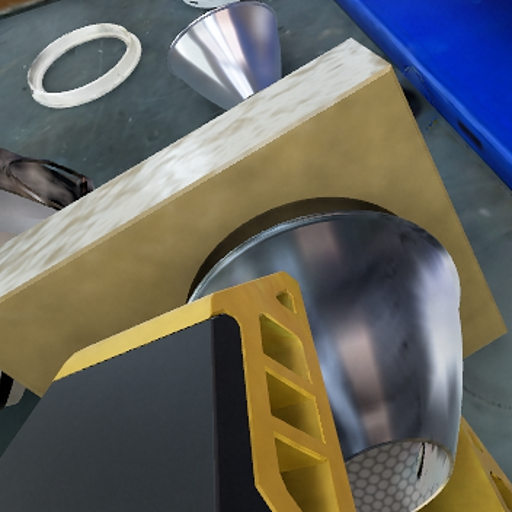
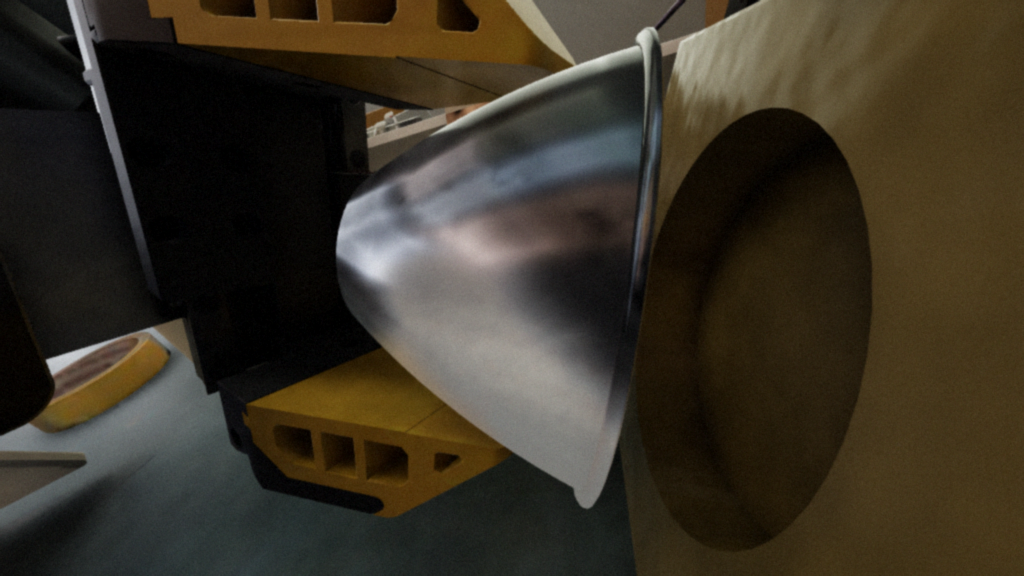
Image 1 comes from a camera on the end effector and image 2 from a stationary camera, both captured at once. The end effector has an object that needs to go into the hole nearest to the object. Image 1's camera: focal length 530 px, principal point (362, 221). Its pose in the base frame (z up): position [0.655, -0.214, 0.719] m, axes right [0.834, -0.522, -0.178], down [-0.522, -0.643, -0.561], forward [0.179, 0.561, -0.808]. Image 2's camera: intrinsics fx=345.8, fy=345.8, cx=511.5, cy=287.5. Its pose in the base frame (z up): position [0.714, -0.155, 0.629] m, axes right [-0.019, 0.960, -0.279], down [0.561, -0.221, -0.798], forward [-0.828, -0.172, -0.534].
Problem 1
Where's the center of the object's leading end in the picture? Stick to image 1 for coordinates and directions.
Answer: (328, 330)
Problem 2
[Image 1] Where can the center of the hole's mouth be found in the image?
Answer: (316, 308)
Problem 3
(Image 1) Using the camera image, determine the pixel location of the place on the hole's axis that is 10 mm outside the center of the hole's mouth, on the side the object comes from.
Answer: (324, 329)
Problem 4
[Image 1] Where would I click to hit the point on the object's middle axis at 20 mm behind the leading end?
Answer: (348, 389)
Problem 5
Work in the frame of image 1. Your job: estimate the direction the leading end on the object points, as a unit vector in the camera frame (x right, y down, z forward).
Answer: [-0.29, -0.54, 0.79]
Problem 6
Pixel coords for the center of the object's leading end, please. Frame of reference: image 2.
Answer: (604, 276)
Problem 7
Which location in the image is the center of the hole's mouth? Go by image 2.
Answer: (692, 318)
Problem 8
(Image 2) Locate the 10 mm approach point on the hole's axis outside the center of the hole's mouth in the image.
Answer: (642, 311)
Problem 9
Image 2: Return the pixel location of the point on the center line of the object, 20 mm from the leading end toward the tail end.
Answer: (502, 265)
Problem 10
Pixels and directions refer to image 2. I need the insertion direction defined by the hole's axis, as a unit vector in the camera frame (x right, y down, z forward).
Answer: [0.98, 0.15, -0.09]
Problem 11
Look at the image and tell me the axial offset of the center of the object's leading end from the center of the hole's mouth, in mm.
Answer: 20
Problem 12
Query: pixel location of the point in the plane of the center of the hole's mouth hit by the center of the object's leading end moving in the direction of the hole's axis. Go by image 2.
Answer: (711, 291)
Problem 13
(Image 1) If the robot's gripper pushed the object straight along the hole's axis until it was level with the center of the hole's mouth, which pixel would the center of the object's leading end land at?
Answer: (311, 287)
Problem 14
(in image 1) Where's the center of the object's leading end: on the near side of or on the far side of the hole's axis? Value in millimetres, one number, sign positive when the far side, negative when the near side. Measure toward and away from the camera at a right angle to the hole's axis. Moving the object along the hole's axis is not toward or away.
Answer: -8
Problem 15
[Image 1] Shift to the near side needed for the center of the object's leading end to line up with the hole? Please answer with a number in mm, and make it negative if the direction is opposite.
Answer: -8
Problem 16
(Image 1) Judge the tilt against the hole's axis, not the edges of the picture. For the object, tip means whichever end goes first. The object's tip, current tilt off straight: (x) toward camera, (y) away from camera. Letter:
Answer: x
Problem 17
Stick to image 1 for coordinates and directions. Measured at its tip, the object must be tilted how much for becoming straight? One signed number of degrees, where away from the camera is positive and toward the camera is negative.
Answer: +3°
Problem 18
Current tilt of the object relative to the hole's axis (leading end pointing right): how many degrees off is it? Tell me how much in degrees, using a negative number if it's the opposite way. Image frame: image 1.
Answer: 2
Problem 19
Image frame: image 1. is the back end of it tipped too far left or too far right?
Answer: left
